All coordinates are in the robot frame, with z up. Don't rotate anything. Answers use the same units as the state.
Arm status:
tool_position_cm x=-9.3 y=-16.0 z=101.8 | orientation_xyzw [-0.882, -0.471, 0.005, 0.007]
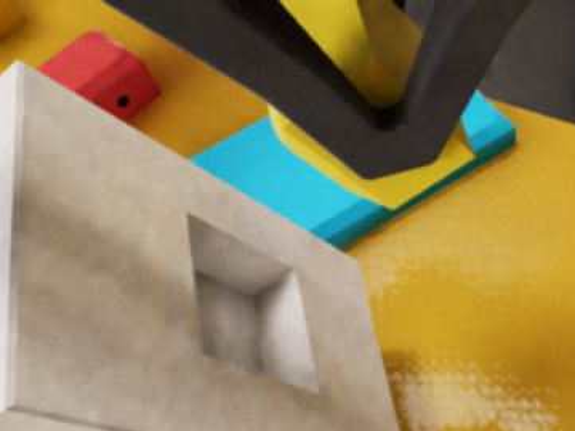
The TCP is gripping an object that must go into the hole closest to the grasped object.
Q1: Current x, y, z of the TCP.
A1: x=-9.3 y=-16.0 z=101.8
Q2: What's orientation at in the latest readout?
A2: [-0.882, -0.471, 0.005, 0.007]
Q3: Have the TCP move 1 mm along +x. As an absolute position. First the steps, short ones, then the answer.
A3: Now at x=-9.3 y=-16.0 z=101.8
Move by x=0.1 y=0.0 z=0.0
x: -9.3 + 0.1 = -9.2
y: -16.0 + 0.0 = -16.0
z: 101.8 + 0.0 = 101.8
Final answer: x=-9.2 y=-16.0 z=101.8
